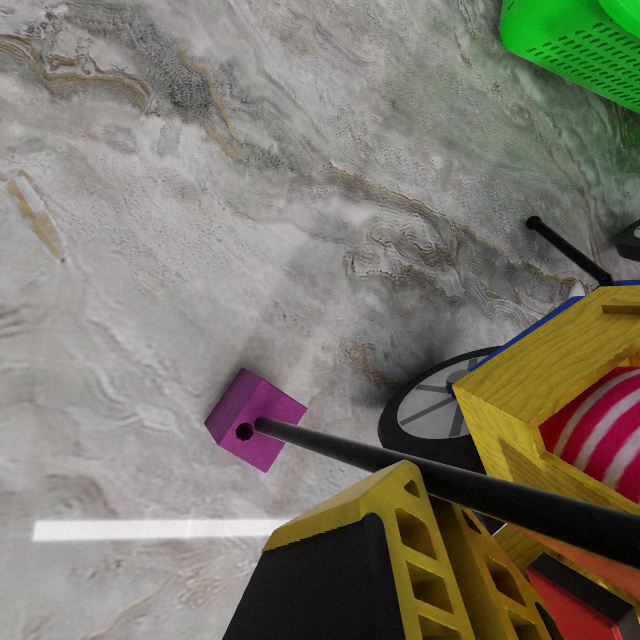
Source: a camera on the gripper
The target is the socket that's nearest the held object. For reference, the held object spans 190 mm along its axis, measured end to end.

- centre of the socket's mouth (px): (244, 431)
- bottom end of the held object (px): (260, 424)
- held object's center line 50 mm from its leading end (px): (299, 436)
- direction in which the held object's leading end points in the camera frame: [-0.45, 0.09, 0.89]
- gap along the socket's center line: 3.1 mm
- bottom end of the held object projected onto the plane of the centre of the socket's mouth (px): (258, 422)
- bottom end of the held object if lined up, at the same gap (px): (246, 433)
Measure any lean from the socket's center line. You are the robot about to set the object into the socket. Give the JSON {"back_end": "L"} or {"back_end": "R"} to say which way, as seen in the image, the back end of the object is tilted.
{"back_end": "R"}
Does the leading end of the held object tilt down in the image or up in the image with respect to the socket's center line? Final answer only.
down
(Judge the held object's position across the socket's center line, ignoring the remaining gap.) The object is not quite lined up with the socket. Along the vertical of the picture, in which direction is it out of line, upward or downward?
Upward
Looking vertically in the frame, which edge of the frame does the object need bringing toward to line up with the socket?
The bottom edge
